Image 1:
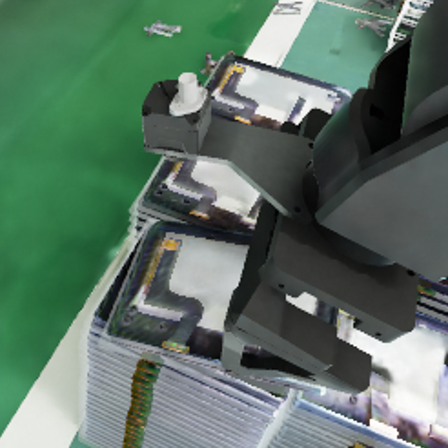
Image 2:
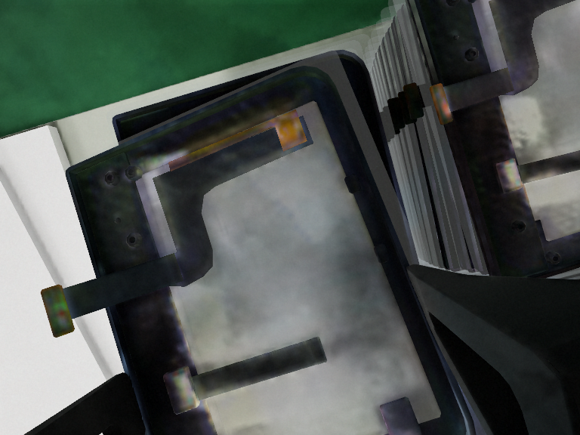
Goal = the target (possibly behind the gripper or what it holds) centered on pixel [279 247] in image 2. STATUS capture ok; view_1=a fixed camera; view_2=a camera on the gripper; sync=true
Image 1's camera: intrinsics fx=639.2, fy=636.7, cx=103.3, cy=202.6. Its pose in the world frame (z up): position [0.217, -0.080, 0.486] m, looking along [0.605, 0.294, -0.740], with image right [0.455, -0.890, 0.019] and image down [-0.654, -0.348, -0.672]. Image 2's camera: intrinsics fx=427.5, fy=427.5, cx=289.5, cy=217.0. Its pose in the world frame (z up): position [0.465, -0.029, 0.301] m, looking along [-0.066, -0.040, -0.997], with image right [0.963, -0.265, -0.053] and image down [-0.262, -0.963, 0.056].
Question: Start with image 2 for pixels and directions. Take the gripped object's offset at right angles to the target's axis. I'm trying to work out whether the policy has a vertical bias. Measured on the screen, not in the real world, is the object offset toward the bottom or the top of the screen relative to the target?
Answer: Bottom
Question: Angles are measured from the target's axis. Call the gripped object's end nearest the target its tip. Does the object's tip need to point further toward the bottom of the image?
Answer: No
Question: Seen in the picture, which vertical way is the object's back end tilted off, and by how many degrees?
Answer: Up, 8.1°
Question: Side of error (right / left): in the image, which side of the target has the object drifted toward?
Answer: Left
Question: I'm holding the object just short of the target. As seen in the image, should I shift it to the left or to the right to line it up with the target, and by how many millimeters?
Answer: To the right, 5 mm
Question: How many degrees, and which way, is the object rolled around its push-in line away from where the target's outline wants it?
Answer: 6.2° counterclockwise.
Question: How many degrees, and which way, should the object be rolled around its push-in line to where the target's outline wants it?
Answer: 6.2° clockwise.
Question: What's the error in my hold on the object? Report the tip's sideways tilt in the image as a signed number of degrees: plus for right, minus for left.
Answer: 6.7°
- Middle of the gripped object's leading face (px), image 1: [228, 300]
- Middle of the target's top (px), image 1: [211, 299]
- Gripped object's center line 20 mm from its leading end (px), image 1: [228, 280]
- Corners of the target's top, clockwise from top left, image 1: [152, 216], [326, 283], [285, 403], [91, 316]
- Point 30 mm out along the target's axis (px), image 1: [219, 271]
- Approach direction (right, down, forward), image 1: [-0.02, 0.67, 0.74]
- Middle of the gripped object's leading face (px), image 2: [259, 295]
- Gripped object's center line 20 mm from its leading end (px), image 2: [241, 302]
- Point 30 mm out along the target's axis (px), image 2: [271, 261]
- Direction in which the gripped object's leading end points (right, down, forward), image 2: [0.17, 0.09, 0.98]
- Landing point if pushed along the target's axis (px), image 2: [265, 283]
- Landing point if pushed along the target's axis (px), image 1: [224, 316]
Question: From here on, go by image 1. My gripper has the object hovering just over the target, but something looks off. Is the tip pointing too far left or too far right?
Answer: Too far right.
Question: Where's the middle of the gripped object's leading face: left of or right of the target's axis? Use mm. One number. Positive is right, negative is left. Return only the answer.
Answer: 10
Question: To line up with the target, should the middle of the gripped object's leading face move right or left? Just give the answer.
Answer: Left
